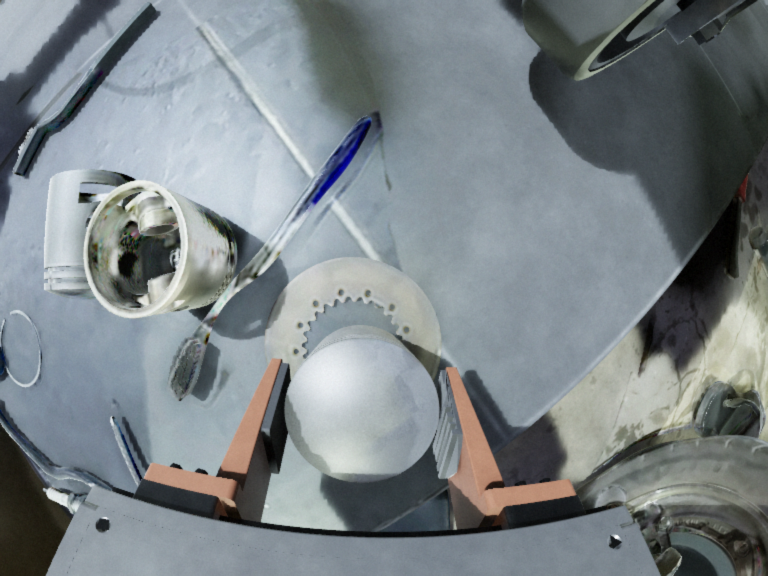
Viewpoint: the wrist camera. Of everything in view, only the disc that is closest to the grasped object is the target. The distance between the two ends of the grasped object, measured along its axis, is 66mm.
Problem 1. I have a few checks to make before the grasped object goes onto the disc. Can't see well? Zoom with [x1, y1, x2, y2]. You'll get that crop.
[190, 136, 630, 576]
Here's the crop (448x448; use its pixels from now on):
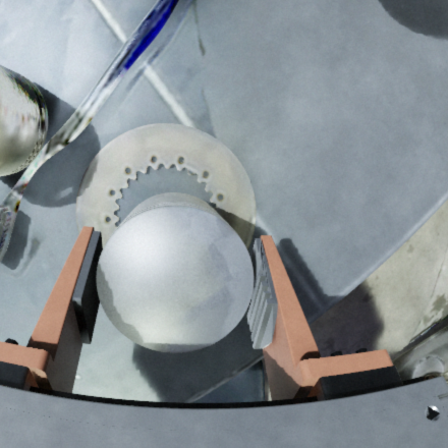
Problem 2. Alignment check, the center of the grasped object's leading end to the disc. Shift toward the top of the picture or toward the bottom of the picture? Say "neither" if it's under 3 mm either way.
up
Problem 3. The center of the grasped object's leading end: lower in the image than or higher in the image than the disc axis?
lower
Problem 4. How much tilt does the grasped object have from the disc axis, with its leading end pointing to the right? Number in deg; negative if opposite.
0
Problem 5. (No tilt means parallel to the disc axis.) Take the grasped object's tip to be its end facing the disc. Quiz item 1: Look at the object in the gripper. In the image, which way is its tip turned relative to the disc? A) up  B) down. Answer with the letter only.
B
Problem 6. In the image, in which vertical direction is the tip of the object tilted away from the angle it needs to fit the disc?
Down
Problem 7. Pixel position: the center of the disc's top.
(165, 215)
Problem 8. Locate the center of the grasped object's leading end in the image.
(174, 247)
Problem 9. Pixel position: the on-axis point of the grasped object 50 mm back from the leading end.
(174, 275)
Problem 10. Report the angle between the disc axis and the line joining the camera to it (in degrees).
10 deg
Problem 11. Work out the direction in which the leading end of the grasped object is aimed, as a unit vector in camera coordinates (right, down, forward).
[-0.07, 0.03, 1.00]
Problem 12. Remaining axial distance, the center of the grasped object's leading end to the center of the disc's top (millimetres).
Unclear from nearly end-on: roughly 0 to 11 mm. A side view would settle it.
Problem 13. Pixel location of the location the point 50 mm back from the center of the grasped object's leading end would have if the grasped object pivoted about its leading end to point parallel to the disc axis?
(174, 281)
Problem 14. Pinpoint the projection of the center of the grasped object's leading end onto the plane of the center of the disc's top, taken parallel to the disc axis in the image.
(174, 243)
